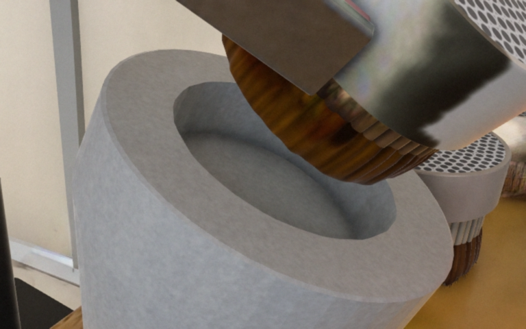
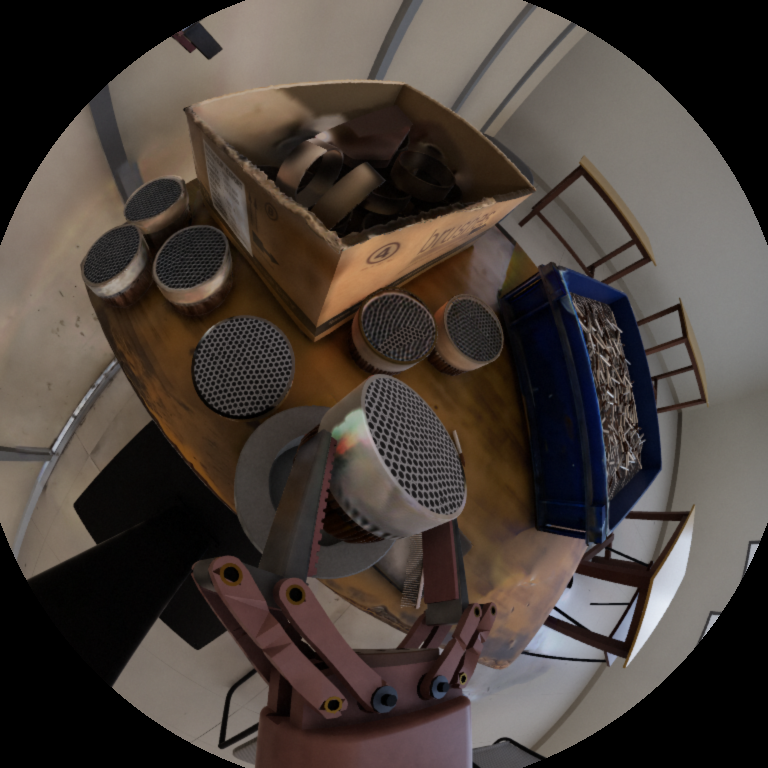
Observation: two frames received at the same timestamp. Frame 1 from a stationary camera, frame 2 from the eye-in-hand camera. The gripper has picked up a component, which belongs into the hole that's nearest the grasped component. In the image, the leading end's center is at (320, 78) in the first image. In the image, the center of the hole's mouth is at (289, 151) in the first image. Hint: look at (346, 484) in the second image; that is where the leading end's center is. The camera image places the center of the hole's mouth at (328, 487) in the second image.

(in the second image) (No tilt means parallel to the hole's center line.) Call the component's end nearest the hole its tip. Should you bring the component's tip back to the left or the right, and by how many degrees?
The right, 18°
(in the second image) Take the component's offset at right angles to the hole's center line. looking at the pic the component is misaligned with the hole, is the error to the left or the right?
to the right
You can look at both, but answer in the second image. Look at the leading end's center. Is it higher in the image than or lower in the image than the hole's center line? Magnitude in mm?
lower, 4 mm
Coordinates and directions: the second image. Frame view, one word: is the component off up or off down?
down
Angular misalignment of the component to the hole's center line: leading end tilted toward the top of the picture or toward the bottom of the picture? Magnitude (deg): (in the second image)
down, 12 degrees
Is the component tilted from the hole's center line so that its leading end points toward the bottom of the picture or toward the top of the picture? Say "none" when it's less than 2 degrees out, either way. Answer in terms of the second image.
down
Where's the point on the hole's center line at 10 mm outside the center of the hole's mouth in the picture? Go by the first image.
(303, 127)
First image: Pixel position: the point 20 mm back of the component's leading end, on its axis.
(367, 38)
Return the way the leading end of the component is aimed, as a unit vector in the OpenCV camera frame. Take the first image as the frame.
[-0.60, 0.47, 0.64]
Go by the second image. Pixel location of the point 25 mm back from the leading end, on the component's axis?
(375, 467)
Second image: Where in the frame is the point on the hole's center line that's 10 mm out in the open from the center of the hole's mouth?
(333, 483)
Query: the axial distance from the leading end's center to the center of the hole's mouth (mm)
28 mm
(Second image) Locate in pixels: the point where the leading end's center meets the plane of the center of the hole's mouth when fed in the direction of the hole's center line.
(330, 493)
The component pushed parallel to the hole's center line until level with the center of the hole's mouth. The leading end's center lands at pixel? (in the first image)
(279, 150)
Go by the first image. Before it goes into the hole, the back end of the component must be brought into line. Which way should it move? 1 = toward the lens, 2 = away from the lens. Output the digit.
2
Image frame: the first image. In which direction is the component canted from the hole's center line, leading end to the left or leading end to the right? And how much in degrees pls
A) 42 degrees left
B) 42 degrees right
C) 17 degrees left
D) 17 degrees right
C
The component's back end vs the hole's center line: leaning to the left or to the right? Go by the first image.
right
